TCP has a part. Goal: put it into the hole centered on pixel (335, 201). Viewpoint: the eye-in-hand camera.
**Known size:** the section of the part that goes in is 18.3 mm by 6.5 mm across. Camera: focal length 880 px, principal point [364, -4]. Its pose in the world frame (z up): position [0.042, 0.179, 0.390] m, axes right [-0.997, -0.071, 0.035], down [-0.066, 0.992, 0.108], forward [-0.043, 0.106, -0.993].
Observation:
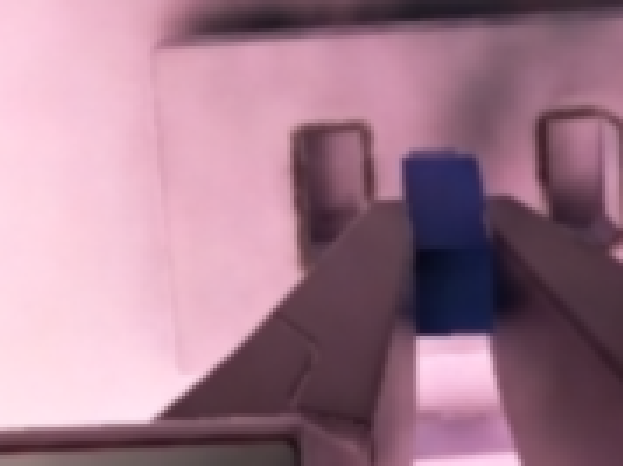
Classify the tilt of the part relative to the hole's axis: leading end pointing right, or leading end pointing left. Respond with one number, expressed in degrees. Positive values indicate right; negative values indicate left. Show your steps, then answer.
Leading end at [433, 214]
20 mm back along its center line: [448, 269]
If it were straight, that would be at [453, 276]
The difference has a component of 4.3 px left
At about 8.69 px/mm, that's 4.3 / 8.69 = 0.5 mm
Its tail end leans asin(0.5 / 20) = 1° that way, so its leading end points right
Answer: 1
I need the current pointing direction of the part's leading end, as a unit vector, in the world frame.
[-0.03, 0.04, -1.00]
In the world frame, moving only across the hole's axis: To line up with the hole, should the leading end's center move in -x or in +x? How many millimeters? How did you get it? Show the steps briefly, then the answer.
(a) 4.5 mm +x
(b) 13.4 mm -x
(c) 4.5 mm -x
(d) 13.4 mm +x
Move right ≈ -13.4 mm, along [-0.97, -0.23, 0.00]
Move away from the camera ≈ -1.6 mm, along [-0.23, 0.97, 0.00]
x: -13.4 × -0.97 + -1.6 × -0.23 = 13.4 mm
Answer: d
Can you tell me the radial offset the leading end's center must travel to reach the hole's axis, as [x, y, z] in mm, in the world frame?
[13.4, 1.5, 0.0]
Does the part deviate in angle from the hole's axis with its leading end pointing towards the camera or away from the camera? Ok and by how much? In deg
away, 3°
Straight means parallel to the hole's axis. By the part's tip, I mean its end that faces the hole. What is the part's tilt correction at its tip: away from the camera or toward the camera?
The tip needs 3° toward the camera.
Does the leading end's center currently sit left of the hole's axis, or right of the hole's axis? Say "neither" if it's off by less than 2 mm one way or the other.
right
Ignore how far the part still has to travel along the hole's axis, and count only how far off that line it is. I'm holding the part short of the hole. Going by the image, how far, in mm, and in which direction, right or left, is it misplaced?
13.4 mm, right
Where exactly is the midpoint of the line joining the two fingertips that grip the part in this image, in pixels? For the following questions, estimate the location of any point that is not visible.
[434, 240]
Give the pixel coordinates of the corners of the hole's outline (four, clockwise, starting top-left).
[300, 133], [361, 129], [370, 267], [309, 272]
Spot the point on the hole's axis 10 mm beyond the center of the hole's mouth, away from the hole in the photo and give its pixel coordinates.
[335, 226]
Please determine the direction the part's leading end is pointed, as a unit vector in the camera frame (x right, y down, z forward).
[0.00, -0.07, 1.00]
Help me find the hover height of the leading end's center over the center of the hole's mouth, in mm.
7.4 mm
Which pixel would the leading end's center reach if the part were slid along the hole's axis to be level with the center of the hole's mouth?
[428, 196]
